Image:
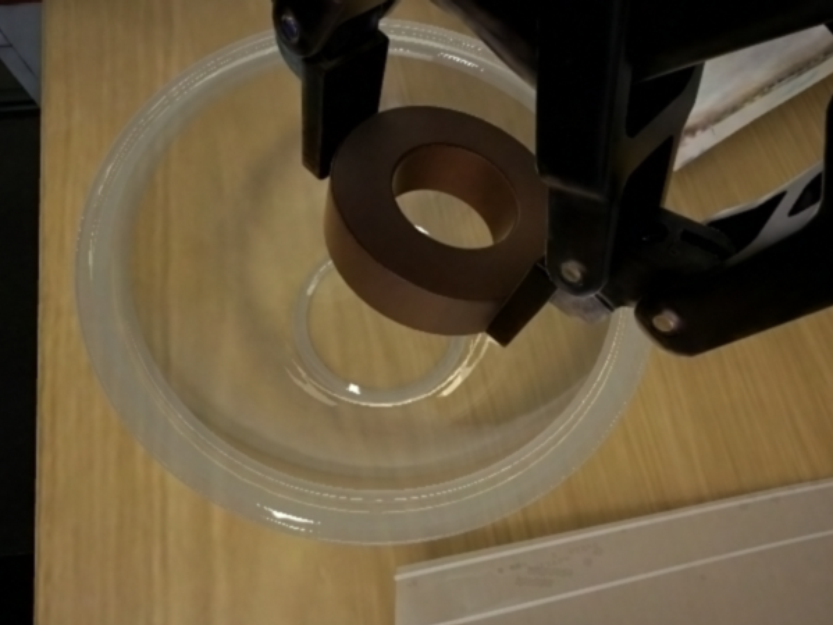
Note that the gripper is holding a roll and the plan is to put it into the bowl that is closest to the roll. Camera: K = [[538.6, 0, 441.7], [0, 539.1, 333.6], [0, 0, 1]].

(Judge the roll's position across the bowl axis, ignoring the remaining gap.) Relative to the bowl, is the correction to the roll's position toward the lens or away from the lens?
Away from the lens

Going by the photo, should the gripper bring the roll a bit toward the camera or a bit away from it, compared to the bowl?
A bit away from the camera, 3 mm.

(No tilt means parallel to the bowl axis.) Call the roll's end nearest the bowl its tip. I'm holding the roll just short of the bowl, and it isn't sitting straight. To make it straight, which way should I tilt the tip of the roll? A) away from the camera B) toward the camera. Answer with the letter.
A

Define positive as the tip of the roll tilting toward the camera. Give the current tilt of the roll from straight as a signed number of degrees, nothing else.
11

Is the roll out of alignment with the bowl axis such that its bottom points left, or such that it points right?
left

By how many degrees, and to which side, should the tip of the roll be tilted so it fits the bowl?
8° to the right

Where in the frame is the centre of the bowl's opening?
[387, 235]

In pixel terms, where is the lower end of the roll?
[437, 237]

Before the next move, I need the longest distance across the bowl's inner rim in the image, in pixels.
522 px

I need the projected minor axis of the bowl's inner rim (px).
465 px

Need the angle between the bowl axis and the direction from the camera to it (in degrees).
29 degrees

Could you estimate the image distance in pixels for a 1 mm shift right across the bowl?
3.3

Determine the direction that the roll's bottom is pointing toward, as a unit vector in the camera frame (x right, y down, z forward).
[-0.28, 0.45, 0.84]

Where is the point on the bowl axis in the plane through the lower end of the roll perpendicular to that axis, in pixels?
[388, 218]

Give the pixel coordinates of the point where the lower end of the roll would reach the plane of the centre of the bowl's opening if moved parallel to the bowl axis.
[433, 252]
